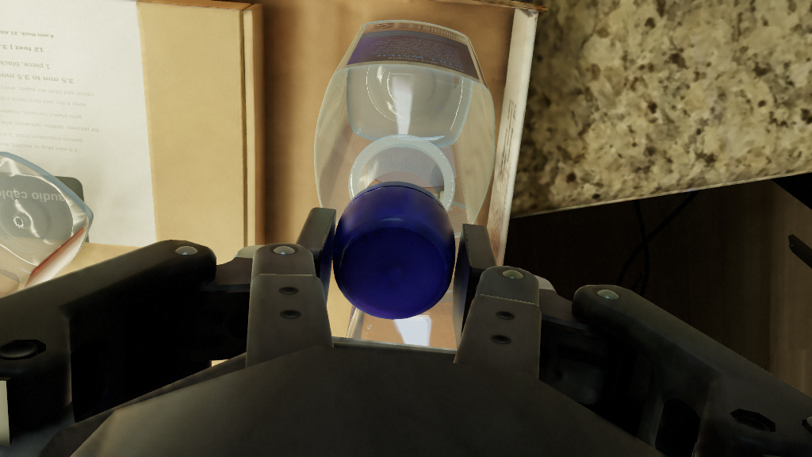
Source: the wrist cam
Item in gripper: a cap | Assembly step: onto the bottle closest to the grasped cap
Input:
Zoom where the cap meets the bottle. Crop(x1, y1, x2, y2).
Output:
crop(260, 120, 450, 310)
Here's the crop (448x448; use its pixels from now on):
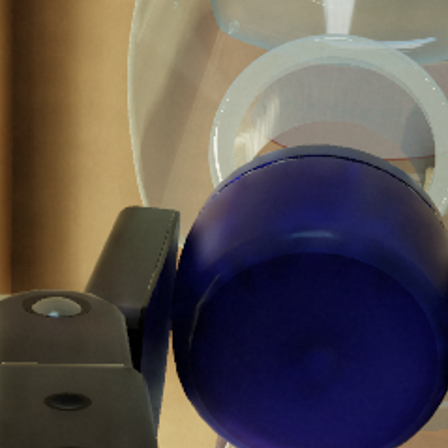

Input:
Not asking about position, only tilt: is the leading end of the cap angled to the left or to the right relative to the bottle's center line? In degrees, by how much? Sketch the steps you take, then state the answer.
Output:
Leading end at (320, 261)
20 mm back along its center line: (314, 351)
If it were straight, that would be at (313, 338)
The difference has a component of 2.0 px to the right
At about 9.71 px/mm, that's 2.0 / 9.71 = 0.2 mm
Its tail end leans asin(0.2 / 20) = 1° that way, so its leading end points to the left
=> left, 1°

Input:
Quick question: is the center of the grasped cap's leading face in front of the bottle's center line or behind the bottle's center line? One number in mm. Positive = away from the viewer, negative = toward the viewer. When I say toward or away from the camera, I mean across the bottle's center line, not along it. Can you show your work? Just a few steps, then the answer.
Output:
Leading end at (320, 261), bottle at (331, 209)
Gap along the axis ≈ 14.6 mm
Pushed straight on, it lands at (324, 213)
Its miss has a component of 4.3 px away from the viewer
Scale that way ≈ 7.59 px/mm
Offset = 4.3 / 7.59 = 0.6 mm
=> 0.6

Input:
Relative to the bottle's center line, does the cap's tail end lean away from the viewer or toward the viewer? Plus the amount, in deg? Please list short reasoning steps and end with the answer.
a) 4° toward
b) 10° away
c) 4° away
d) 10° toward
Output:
If it were straight, the cap would be seen about 24° from end-on
It's seen about 28° from end-on
Its tail end leans 28 - 24 = 4° away from the viewer, so its leading end points toward the viewer
=> c

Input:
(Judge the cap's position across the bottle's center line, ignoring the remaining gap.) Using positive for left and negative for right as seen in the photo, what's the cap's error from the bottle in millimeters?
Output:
+0.8 mm

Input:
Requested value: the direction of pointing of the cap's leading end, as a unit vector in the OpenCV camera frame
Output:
[0.02, -0.46, 0.89]

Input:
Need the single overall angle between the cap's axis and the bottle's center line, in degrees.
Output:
4°
